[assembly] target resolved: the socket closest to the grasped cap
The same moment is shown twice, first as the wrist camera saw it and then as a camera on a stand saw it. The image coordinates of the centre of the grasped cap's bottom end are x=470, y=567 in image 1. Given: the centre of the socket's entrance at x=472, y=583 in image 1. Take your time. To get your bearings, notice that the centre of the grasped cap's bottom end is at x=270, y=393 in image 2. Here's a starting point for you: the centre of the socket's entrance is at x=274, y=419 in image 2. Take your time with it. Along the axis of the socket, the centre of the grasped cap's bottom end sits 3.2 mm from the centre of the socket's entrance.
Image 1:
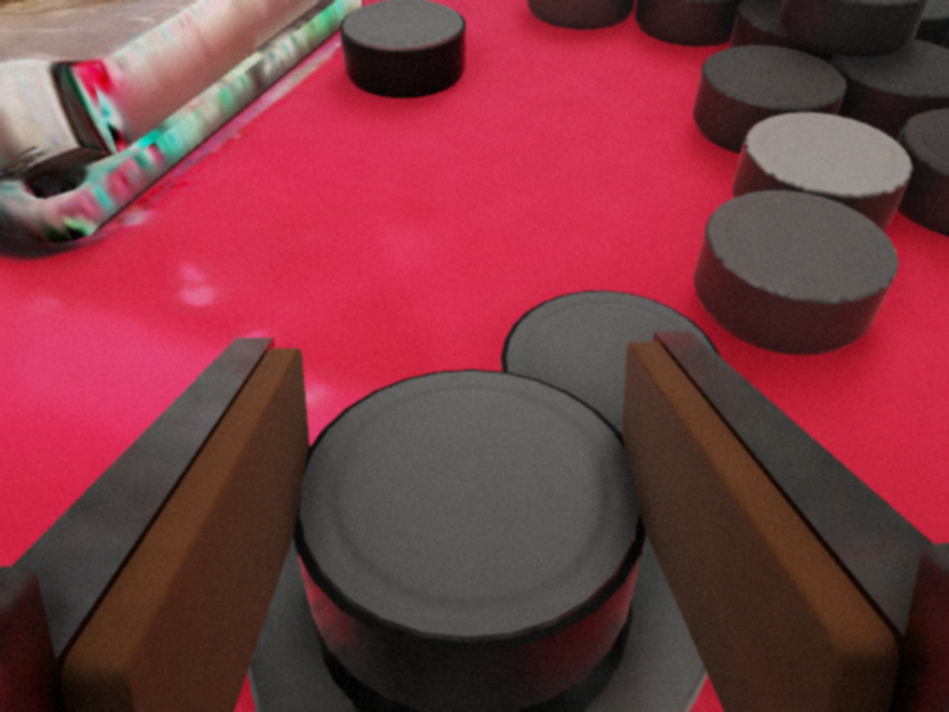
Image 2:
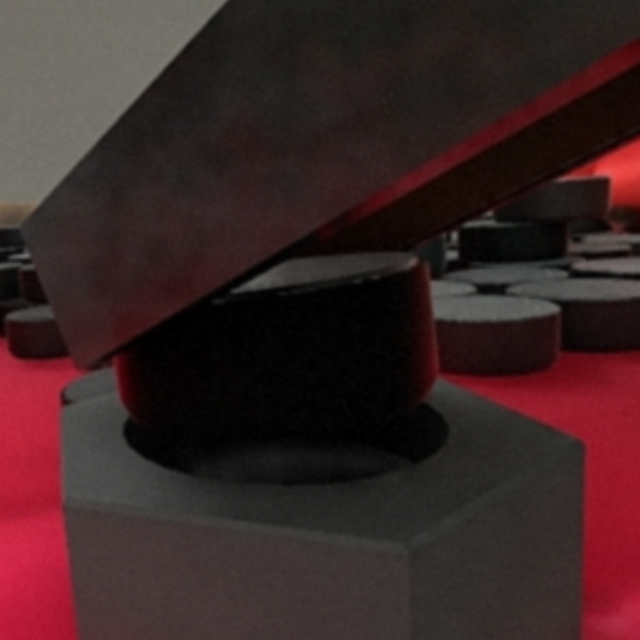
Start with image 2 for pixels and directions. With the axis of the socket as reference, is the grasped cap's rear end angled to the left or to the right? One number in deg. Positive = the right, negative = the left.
-4
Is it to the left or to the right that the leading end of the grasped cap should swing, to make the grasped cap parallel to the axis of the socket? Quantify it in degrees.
4° left
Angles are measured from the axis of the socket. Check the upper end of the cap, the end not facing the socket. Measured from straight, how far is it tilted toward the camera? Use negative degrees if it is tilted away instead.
-2°
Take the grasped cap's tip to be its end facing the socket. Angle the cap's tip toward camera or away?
away
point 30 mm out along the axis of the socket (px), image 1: x=472, y=404
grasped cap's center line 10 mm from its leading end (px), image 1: x=469, y=508
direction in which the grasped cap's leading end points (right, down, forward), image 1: [0.00, 0.76, 0.65]
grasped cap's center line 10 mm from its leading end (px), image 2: x=259, y=309
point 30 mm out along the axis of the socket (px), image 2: x=258, y=157
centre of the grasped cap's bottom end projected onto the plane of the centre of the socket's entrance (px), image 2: x=272, y=419
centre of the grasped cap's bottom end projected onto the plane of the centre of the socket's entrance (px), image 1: x=470, y=582
